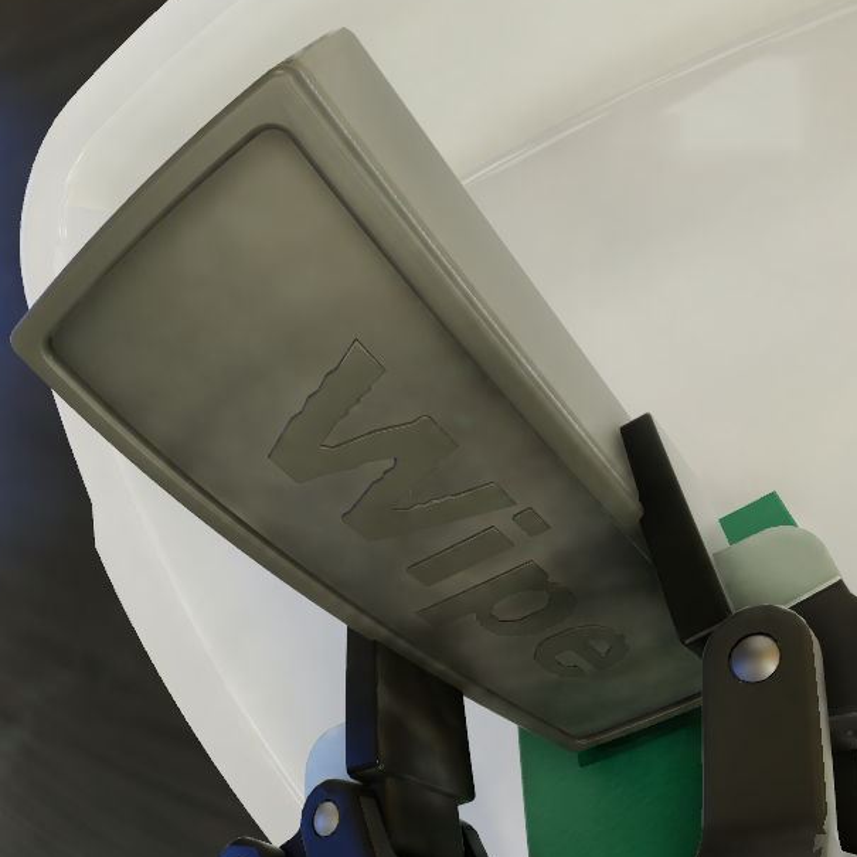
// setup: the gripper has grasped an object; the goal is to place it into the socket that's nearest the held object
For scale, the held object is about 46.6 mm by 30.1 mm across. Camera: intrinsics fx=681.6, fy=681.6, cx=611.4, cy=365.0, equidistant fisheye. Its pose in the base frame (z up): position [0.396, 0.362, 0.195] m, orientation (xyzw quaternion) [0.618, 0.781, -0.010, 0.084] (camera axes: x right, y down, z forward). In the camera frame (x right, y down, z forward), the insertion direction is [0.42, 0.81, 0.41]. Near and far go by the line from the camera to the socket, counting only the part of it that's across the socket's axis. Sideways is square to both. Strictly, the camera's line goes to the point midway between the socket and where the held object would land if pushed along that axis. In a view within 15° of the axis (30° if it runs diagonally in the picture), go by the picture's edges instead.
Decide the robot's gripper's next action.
Swing the object's tail end 8.0 degrees to the right and 9.7 degrees away from the viewer, pivoting on its leading end. Twist it 4.3 degrees anticlockwise, as seen from its tail end. Then push it straight in.
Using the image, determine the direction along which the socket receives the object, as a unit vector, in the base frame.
[0.73, 0.55, -0.40]
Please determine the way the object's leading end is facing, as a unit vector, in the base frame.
[0.61, 0.54, -0.58]
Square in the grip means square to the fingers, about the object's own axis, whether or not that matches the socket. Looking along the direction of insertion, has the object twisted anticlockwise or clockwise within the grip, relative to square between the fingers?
clockwise
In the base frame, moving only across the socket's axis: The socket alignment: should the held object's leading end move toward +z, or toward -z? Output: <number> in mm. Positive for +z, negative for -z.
-0.5
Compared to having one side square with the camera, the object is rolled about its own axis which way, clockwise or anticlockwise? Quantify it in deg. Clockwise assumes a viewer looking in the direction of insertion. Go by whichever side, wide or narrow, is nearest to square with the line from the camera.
30.2 degrees clockwise
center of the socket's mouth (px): [669, 671]
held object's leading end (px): [656, 657]
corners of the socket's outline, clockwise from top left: [563, 661], [747, 578], [795, 676], [579, 768]
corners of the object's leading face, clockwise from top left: [554, 639], [735, 557], [779, 672], [573, 755]
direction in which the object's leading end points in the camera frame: [0.47, 0.67, 0.58]
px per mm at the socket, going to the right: 4.6
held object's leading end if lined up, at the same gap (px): [657, 655]
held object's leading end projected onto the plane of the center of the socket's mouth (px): [668, 673]
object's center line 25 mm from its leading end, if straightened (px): [605, 584]
